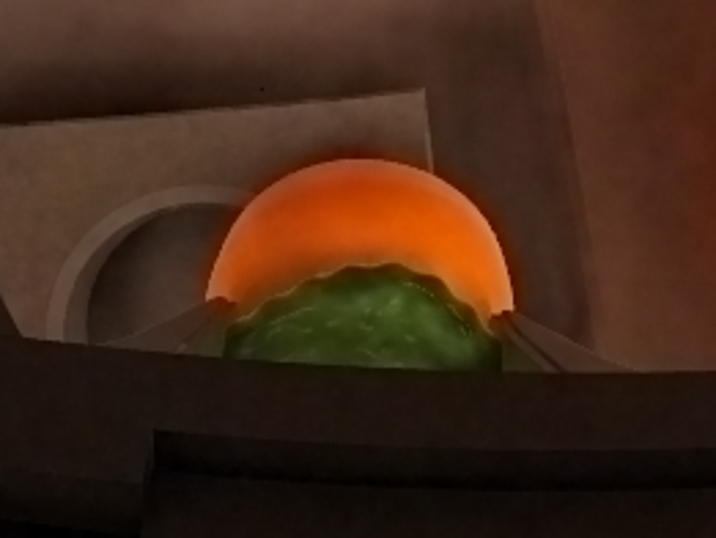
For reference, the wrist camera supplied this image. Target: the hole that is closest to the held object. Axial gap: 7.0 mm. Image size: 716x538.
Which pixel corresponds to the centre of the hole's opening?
[203, 341]
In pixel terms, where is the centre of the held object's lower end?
[361, 292]
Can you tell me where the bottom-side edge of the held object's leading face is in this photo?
[362, 422]
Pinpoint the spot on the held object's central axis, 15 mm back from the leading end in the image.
[358, 330]
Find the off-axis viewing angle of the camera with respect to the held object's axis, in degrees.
18
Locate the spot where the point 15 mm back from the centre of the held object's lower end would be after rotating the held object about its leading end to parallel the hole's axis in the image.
[360, 300]
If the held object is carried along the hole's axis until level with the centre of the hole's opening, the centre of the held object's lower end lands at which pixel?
[361, 289]
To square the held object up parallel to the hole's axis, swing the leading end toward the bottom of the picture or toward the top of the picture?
down
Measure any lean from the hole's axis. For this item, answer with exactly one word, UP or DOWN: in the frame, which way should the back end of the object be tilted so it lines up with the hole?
UP
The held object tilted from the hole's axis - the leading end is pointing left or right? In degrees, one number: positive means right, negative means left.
1
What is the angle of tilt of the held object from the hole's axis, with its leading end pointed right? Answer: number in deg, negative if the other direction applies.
1
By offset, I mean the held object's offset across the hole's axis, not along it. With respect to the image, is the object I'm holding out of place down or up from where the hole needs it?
up
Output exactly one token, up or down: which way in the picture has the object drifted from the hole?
up
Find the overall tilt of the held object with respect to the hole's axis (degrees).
15
